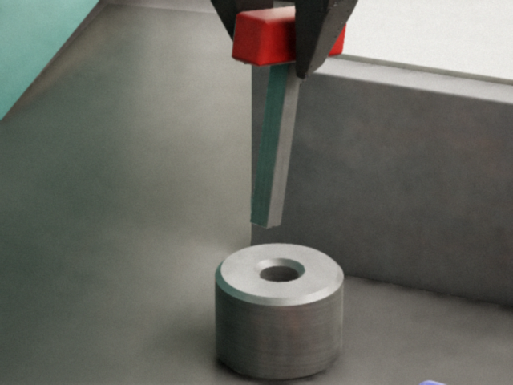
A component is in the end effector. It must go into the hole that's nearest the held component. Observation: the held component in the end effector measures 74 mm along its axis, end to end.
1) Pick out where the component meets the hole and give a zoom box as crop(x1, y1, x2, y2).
crop(160, 100, 370, 310)
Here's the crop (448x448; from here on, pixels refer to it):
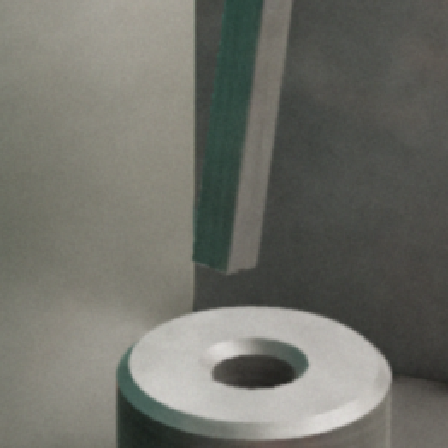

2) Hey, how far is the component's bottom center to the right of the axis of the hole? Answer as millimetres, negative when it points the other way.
-4.9

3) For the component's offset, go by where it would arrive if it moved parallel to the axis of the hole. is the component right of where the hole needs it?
no

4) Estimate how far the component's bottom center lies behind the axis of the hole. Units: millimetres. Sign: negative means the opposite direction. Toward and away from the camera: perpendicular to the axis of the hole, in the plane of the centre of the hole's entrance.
3.4

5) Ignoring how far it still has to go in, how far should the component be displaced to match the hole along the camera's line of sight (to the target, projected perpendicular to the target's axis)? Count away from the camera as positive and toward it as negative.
-3.4 mm

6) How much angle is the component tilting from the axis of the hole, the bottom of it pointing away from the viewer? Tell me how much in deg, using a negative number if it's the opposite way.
-9

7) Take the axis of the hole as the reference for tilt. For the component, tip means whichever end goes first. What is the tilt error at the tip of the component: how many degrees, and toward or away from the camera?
9° toward the camera

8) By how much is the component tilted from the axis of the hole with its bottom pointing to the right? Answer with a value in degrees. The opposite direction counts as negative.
-7

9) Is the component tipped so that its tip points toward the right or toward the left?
Its tip points toward the left.

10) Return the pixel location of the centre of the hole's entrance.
(253, 363)

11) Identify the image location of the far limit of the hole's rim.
(253, 339)

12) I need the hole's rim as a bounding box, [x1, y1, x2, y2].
[202, 339, 305, 387]

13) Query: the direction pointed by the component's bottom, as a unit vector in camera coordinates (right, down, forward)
[-0.13, 0.95, 0.28]

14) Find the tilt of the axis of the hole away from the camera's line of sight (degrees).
62°

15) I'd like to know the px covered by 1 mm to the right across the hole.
6.3

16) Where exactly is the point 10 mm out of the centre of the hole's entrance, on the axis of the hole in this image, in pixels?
(254, 307)

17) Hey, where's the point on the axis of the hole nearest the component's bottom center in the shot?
(254, 274)

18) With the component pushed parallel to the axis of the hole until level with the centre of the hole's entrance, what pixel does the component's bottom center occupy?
(223, 353)
